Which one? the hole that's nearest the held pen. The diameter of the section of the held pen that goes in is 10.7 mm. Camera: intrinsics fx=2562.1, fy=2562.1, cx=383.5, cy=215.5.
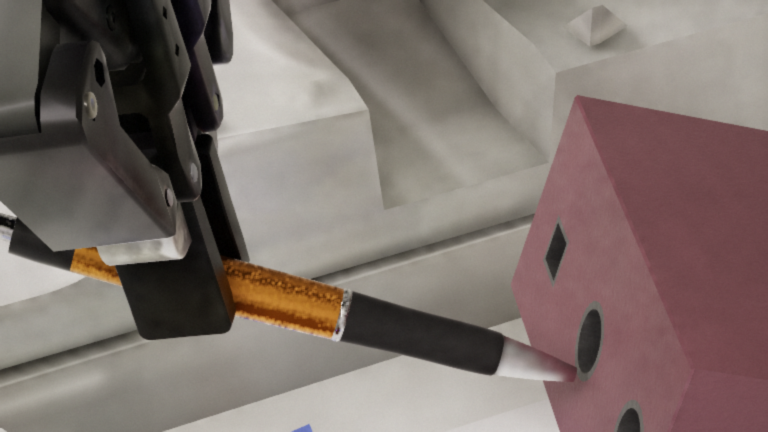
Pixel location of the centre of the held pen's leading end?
(574, 374)

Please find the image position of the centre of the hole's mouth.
(589, 341)

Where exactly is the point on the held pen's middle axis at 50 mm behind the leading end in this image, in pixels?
(363, 320)

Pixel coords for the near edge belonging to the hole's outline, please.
(600, 342)

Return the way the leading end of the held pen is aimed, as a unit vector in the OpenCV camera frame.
[0.96, 0.25, 0.09]

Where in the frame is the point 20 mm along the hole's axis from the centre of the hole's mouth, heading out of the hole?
(507, 327)

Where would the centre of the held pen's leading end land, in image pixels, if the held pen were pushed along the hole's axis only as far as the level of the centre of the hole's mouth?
(590, 377)

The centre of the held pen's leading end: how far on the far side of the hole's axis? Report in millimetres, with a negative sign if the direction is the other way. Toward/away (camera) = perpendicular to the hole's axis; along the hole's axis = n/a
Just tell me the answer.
-5

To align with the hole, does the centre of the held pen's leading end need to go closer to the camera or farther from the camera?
Farther

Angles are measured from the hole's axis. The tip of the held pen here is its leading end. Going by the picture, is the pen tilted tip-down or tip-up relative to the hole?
tip-down

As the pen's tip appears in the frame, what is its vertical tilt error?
Tip tilted down

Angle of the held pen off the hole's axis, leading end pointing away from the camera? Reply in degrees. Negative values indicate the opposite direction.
-9

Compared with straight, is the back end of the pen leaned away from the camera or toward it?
Away from the camera
